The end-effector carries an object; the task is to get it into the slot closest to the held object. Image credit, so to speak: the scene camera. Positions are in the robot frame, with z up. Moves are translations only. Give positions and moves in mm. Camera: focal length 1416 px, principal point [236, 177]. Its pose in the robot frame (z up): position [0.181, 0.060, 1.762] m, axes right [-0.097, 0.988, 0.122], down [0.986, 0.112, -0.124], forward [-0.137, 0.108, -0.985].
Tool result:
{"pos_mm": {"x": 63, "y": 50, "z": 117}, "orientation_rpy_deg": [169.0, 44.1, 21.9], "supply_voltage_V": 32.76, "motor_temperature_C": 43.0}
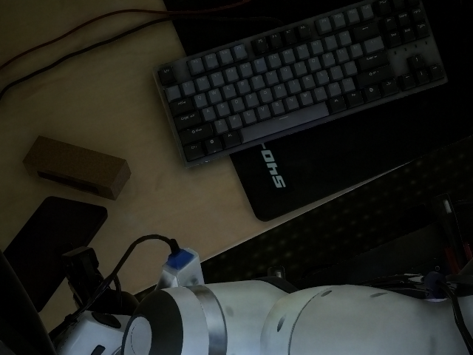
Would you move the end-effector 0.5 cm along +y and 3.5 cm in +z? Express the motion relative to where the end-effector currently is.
{"x": 0, "y": 5, "z": 35}
